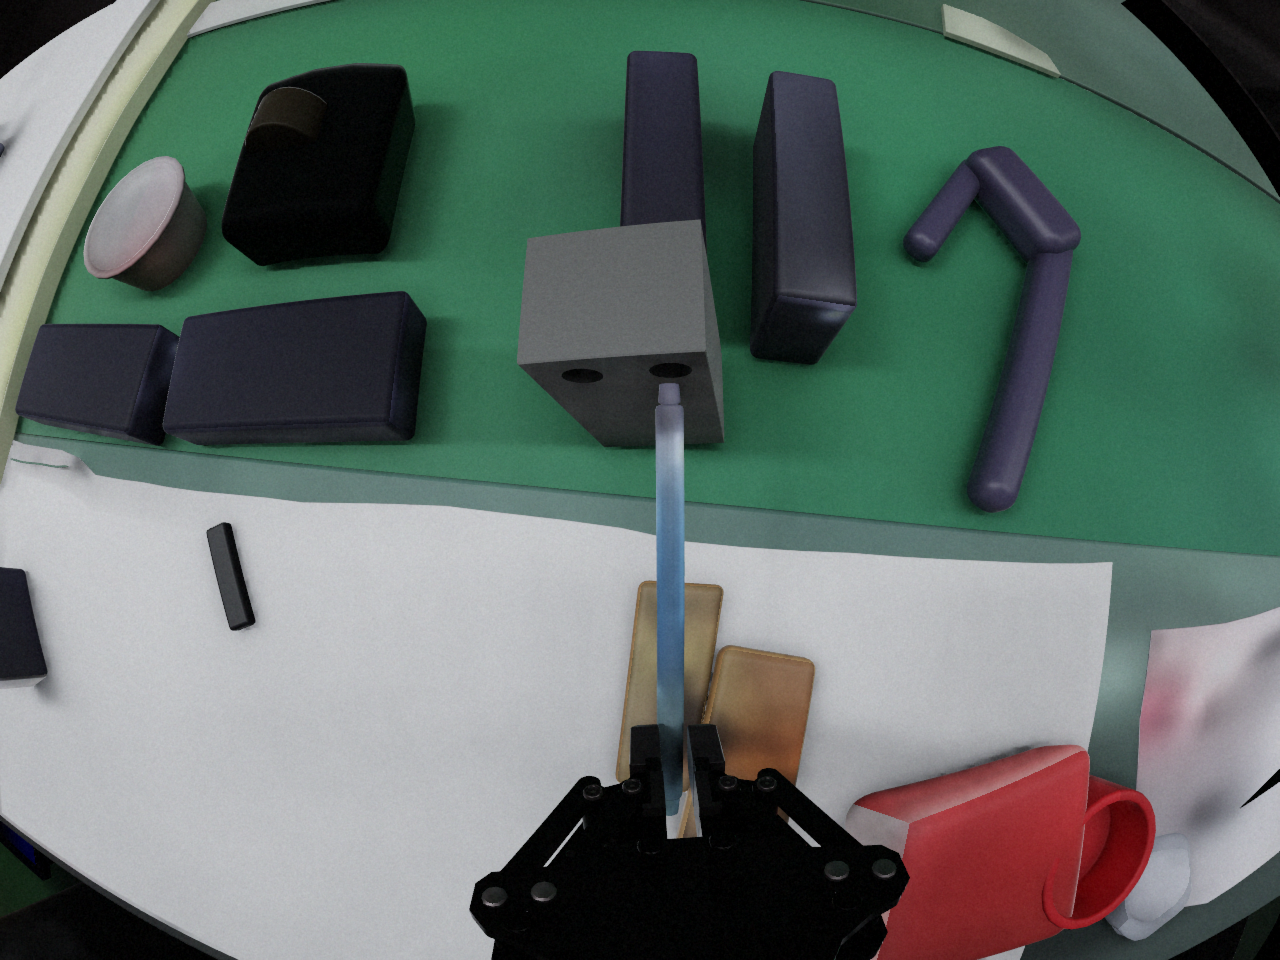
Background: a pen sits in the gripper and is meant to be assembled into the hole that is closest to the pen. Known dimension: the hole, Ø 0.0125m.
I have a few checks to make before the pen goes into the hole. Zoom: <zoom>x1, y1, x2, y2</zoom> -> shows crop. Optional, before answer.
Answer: <zoom>580, 320, 740, 480</zoom>
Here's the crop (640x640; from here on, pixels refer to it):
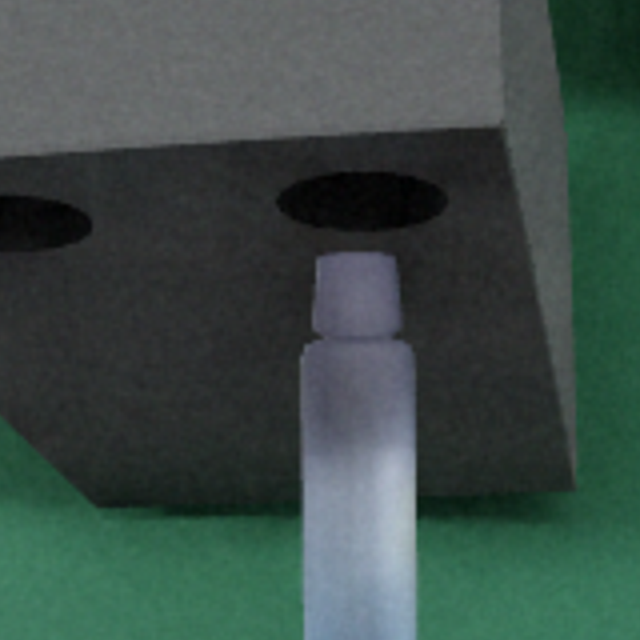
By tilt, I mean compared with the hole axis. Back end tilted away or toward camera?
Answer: away
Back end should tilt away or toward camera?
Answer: toward
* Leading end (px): [356, 258]
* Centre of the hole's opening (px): [362, 202]
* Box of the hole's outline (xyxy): [277, 171, 448, 231]
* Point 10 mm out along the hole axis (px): [364, 334]
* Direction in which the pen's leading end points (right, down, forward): [-0.01, -1.00, 0.00]
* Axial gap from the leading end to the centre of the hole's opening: 4 mm
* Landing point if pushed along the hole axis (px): [356, 202]
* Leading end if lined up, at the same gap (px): [363, 258]
